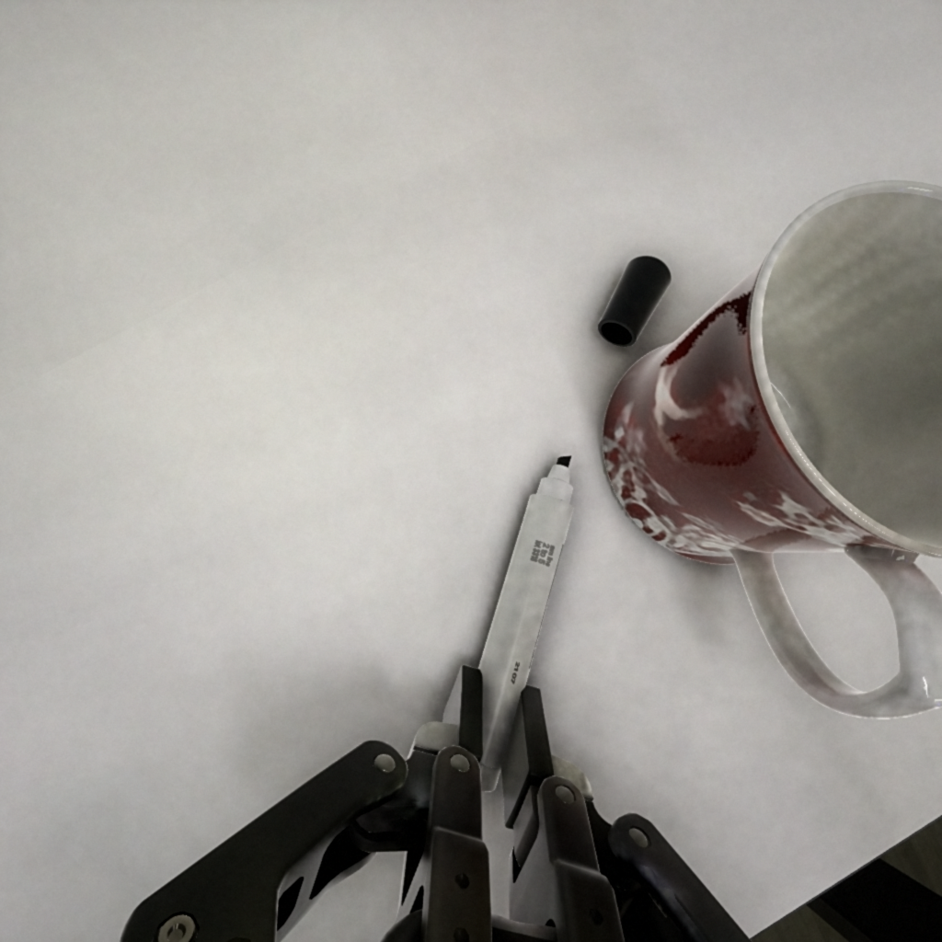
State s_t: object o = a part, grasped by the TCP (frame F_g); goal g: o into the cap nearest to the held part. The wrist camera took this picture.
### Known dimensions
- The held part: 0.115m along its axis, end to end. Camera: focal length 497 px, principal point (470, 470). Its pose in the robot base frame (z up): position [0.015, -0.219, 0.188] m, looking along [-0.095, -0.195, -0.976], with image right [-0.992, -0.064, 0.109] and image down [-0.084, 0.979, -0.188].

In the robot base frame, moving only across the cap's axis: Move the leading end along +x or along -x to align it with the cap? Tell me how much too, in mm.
+x, 5 mm
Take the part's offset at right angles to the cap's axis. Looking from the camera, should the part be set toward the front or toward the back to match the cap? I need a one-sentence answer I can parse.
It should be set toward the front.
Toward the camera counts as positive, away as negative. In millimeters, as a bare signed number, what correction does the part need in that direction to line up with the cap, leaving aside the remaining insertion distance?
1
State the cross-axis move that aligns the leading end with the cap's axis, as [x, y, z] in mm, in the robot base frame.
[5.5, -2.7, 0.5]
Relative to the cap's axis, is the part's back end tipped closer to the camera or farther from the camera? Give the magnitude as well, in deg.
Closer, 1 degree
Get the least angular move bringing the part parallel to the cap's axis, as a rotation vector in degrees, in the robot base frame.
[-2, 1, -12]
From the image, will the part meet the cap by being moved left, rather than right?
Yes
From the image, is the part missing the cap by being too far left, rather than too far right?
No
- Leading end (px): (566, 454)
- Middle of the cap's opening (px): (616, 333)
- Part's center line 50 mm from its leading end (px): (530, 583)
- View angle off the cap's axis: 57 degrees
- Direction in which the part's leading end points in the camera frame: [0.31, -0.92, 0.25]
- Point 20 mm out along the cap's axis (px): (594, 373)
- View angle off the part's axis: 71 degrees
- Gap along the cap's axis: 55 mm
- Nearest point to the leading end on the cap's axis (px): (553, 446)
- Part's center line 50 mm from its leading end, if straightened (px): (502, 570)
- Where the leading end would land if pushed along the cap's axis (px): (628, 341)
